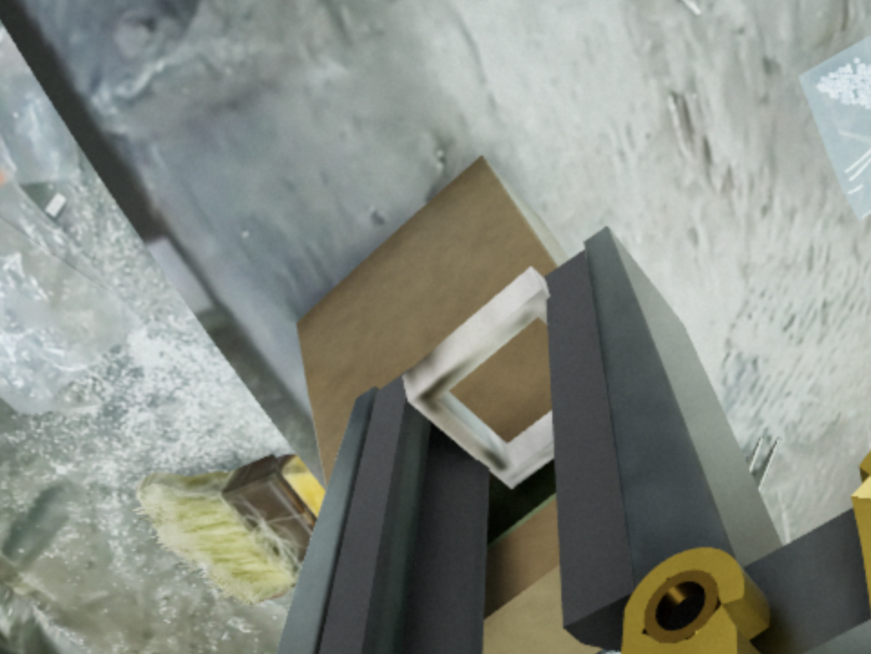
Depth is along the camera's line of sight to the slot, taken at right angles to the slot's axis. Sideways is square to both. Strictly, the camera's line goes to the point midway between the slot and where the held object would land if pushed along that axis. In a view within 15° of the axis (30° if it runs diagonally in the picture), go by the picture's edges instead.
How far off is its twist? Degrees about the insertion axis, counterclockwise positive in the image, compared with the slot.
-4.3

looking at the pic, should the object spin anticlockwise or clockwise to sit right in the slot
anticlockwise

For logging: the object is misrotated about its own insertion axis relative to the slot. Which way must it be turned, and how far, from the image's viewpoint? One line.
counterclockwise 4.3 degrees

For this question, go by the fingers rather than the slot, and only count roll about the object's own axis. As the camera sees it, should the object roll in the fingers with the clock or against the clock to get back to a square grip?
with the clock

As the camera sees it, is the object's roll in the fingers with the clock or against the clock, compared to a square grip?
against the clock

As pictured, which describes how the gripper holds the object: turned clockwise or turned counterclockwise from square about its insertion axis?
It's held turned counterclockwise from square.

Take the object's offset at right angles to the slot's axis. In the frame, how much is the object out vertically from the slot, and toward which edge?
13.6 mm, toward the top edge

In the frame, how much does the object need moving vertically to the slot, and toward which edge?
13.6 mm, toward the bottom edge

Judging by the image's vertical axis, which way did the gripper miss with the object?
Up

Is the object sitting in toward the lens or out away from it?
in

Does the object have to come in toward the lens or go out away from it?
out
